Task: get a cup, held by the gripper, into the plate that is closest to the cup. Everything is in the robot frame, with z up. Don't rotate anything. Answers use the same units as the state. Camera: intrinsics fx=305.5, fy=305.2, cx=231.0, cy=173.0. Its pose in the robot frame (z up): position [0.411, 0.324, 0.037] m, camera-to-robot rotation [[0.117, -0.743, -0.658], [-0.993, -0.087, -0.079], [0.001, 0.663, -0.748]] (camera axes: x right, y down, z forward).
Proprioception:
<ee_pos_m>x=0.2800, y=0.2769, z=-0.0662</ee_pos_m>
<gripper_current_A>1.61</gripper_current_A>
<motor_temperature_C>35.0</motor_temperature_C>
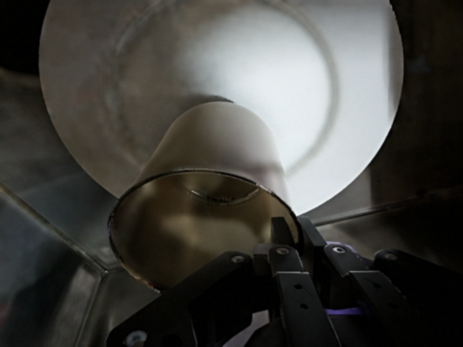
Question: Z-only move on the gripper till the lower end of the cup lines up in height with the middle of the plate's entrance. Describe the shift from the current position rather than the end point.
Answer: x=0.0000, y=0.0000, z=-0.0035
